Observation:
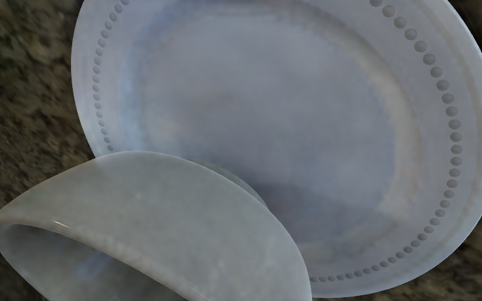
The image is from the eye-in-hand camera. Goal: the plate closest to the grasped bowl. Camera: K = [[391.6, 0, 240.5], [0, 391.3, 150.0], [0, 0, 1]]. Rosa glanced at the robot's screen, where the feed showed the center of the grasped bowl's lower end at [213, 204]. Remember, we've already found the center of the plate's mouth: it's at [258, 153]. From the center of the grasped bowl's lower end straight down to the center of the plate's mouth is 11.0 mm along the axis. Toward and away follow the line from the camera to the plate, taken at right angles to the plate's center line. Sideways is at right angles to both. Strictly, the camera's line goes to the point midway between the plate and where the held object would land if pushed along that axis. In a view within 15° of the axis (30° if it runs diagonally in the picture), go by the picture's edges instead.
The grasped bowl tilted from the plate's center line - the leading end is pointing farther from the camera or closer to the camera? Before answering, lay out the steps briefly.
If it were straight, the grasped bowl would be seen about 50° from end-on
It's seen about 60° from end-on
Its tail end leans 60 - 50 = 10° farther from the camera, so its leading end points closer to the camera
=> closer
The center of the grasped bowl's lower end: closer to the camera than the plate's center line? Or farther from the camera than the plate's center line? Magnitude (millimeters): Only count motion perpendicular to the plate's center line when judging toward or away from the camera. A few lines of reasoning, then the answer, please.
Leading end at [213, 204], plate at [258, 153]
Gap along the axis ≈ 11.0 mm
Pushed straight in, it lands at [223, 190]
Its miss has a component of 49.5 px farther from the camera
Scale that way ≈ 1.53 px/mm
Offset = 49.5 / 1.53 = 32.4 mm
=> farther, 32.4 mm
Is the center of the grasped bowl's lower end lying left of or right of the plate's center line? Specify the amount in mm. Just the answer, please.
left, 4.4 mm
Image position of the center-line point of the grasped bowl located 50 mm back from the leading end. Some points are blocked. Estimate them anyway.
[156, 299]
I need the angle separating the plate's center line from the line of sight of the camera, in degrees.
40°
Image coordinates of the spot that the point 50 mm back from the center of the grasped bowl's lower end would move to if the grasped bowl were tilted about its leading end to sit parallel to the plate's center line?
[157, 289]
